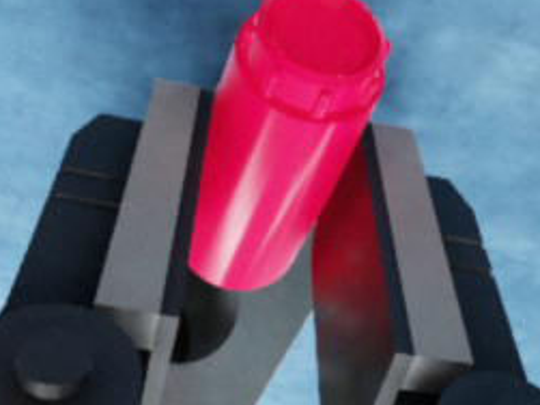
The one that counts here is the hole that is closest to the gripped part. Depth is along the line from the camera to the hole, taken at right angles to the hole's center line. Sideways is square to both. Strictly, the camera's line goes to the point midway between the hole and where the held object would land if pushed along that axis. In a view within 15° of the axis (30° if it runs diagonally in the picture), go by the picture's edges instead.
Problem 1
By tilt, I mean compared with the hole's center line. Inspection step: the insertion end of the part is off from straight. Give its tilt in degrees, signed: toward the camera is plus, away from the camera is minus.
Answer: -7.8°
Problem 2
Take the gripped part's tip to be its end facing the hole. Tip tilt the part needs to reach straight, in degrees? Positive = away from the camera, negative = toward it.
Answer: -7.8°
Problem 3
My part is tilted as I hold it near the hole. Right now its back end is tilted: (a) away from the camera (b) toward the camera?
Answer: b
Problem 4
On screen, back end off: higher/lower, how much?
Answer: Higher, 12.3°
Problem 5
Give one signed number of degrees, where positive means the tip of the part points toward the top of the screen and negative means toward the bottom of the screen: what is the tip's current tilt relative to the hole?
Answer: -12.3
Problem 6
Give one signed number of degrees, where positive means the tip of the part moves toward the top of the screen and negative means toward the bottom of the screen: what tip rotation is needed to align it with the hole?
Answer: 12.3
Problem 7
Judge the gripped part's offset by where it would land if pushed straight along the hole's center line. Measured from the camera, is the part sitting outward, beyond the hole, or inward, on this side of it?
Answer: Outward
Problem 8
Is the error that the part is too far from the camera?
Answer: Yes
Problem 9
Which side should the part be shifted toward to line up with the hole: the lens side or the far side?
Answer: the lens side
